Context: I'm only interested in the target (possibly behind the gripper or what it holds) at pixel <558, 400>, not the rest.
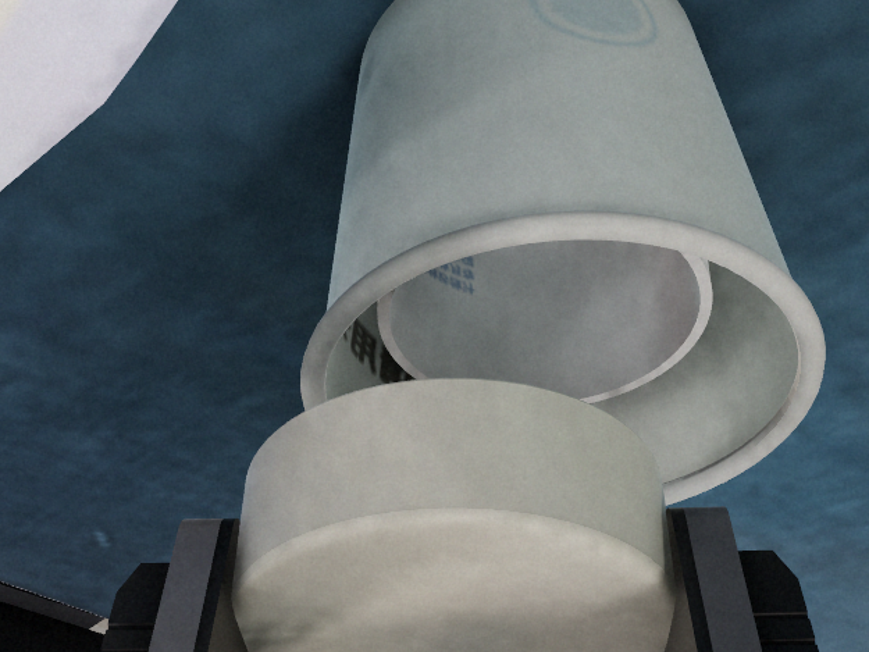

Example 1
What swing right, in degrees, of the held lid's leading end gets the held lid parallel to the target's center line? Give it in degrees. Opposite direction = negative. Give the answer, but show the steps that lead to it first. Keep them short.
Leading end at (451, 498)
10 mm back along its center line: (452, 566)
If it were straight, that would be at (453, 566)
The difference has a component of 0.7 px left
At about 8.02 px/mm, that's 0.7 / 8.02 = 0.1 mm
Its rear end leans asin(0.1 / 10) = 1° that way, so its leading end points right
Final answer: -1
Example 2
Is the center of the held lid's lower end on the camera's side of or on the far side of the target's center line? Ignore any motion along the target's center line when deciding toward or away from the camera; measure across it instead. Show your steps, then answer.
Leading end at (451, 498), target at (558, 400)
Gap along the axis ≈ 22.0 mm
Pushed straight in, it lands at (449, 359)
Its miss has a component of 45.9 px towards the camera
Scale that way ≈ 4.15 px/mm
Offset = 45.9 / 4.15 = 11.1 mm
Final answer: camera's side
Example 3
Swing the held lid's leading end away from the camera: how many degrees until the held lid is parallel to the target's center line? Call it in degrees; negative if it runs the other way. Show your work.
Leading end at (451, 498)
10 mm back along its center line: (452, 566)
If it were straight, that would be at (453, 566)
The difference has a component of 0.4 px towards the camera
At about 3.76 px/mm, that's 0.4 / 3.76 = 0.1 mm
Its rear end leans asin(0.1 / 10) = 1° that way, so its leading end points away from the camera
Final answer: -1
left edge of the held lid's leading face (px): (248, 505)
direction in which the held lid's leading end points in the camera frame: [0.03, -0.85, 0.53]
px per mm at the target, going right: 7.1
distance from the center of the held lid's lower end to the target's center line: 18.6 mm
